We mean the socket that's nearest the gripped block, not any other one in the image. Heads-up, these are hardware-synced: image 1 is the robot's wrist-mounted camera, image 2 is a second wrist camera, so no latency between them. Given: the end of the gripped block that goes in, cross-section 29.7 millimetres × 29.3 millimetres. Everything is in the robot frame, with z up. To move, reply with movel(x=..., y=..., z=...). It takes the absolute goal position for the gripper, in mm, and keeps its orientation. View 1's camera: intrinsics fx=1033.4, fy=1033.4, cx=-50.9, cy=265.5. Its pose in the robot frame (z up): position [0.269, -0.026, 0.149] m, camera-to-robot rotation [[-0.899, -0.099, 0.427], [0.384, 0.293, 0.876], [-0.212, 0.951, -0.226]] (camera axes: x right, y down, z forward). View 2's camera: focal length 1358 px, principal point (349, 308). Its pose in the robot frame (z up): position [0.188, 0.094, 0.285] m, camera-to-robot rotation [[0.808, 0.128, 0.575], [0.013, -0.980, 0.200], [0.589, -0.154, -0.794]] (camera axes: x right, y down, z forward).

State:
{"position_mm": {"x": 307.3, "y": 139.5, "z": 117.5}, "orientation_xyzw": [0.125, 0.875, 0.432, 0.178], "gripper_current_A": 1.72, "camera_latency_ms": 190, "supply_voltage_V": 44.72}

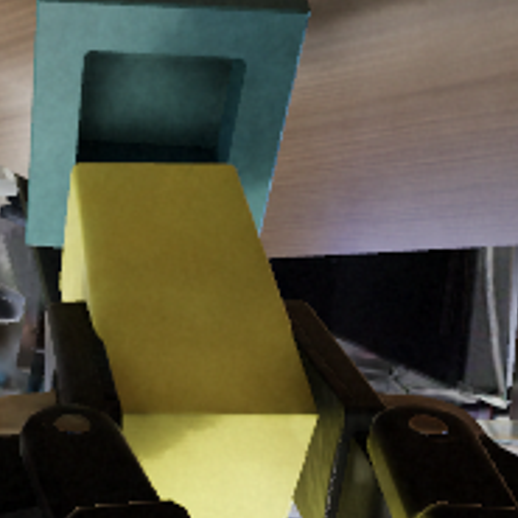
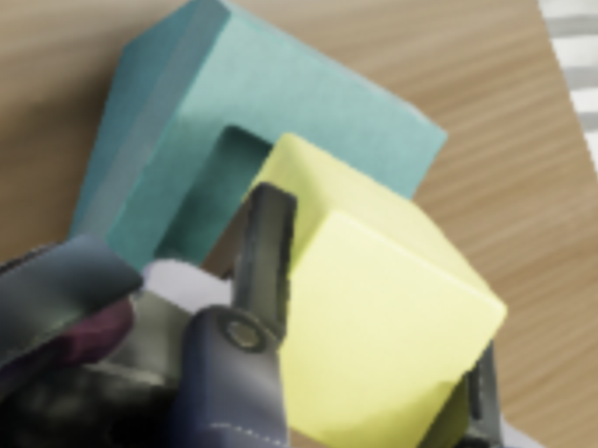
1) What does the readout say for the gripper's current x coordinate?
307.3 mm
